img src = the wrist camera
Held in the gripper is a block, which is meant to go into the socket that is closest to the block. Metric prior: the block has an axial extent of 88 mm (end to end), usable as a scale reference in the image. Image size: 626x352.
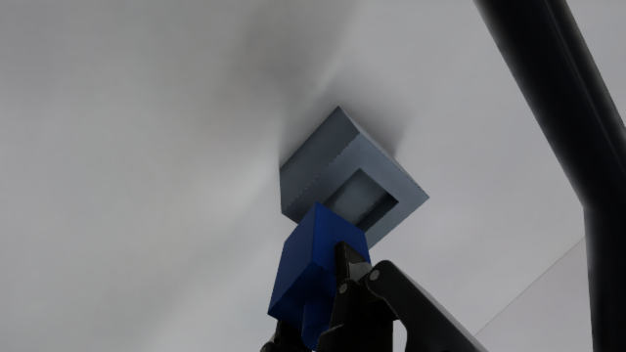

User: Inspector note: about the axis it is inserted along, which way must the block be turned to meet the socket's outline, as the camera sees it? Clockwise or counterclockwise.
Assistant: clockwise
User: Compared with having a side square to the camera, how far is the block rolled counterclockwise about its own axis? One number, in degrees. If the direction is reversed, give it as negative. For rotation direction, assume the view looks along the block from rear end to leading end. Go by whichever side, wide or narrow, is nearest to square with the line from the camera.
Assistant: -34.3
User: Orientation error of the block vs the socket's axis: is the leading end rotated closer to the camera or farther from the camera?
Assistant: farther
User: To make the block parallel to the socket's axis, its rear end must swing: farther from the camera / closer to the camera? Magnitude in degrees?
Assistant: farther, 9.3°
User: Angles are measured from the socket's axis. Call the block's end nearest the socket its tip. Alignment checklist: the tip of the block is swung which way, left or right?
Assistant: right
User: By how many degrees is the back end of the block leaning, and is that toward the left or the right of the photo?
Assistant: 7.2°, toward the left.
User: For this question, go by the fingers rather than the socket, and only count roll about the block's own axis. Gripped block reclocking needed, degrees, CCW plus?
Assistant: -7.7°
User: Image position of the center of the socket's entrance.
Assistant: x=357, y=206
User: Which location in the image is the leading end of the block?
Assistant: x=323, y=237
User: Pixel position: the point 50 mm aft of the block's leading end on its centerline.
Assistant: x=322, y=283
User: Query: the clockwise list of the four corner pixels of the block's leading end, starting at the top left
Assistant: x=316, y=200, x=364, y=231, x=330, y=270, x=283, y=242
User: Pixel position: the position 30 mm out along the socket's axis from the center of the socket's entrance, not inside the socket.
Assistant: x=368, y=228
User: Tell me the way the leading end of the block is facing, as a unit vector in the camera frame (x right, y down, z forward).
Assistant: [0.05, -0.36, 0.93]
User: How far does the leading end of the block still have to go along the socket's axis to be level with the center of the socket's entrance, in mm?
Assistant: 24 mm
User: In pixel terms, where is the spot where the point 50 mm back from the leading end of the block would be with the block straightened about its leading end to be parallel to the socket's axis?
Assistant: x=336, y=289
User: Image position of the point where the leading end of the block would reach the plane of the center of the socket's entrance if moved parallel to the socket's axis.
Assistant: x=319, y=219
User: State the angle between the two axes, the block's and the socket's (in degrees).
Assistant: 11.7°
